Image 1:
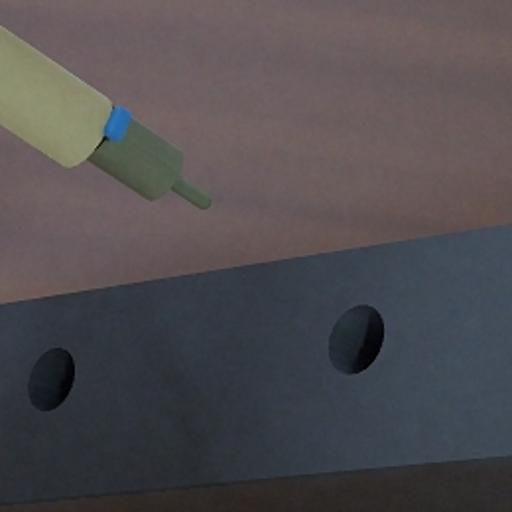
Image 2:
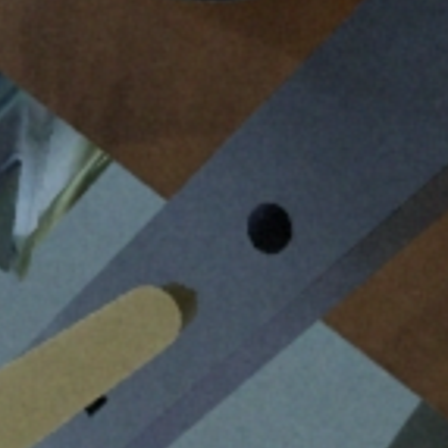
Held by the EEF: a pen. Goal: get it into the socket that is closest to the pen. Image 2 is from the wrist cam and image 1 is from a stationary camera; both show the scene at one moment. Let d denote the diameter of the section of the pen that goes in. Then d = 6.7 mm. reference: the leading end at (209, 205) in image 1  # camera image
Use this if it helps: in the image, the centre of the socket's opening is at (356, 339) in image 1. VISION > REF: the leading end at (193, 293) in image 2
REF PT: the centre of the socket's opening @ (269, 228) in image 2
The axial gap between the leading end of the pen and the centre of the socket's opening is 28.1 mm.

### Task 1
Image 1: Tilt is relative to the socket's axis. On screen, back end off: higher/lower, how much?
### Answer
Higher, 8.5°

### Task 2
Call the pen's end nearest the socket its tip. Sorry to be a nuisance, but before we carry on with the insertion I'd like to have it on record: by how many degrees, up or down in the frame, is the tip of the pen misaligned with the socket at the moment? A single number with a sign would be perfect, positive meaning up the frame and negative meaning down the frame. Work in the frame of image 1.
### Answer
-8.5°

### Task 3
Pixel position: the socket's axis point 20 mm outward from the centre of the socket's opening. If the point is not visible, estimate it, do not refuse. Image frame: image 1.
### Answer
(243, 291)

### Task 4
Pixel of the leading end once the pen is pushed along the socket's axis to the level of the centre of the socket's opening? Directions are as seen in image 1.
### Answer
(368, 276)

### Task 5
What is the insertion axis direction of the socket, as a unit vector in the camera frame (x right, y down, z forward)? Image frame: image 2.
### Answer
[0.62, -0.16, 0.77]

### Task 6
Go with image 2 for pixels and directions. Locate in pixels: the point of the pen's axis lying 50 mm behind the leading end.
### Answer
(35, 399)

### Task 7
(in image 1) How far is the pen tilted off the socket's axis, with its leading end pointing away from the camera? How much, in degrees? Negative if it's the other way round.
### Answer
-12.5

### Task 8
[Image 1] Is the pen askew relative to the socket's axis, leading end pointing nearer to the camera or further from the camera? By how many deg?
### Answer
Nearer, 12.5°

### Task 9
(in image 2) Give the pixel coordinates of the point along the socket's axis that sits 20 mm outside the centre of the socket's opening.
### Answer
(199, 242)

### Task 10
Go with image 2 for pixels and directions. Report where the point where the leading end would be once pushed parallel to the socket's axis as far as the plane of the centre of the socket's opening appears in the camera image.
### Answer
(292, 269)

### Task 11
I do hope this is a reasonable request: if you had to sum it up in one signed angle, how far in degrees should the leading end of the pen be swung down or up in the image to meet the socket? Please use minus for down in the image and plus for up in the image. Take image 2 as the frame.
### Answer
-8.0°

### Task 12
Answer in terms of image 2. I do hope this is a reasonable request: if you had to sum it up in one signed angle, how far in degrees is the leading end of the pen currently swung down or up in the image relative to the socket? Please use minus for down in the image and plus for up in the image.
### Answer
+8.0°

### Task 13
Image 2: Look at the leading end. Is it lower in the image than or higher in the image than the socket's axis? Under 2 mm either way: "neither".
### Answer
Lower

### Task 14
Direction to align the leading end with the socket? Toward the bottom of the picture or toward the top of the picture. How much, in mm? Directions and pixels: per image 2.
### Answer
Up, 7 mm

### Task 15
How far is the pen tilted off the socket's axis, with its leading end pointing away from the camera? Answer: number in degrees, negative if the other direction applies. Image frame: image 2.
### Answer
12.9

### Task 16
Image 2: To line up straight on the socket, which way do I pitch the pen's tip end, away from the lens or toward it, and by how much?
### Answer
Toward the lens, 12.9°
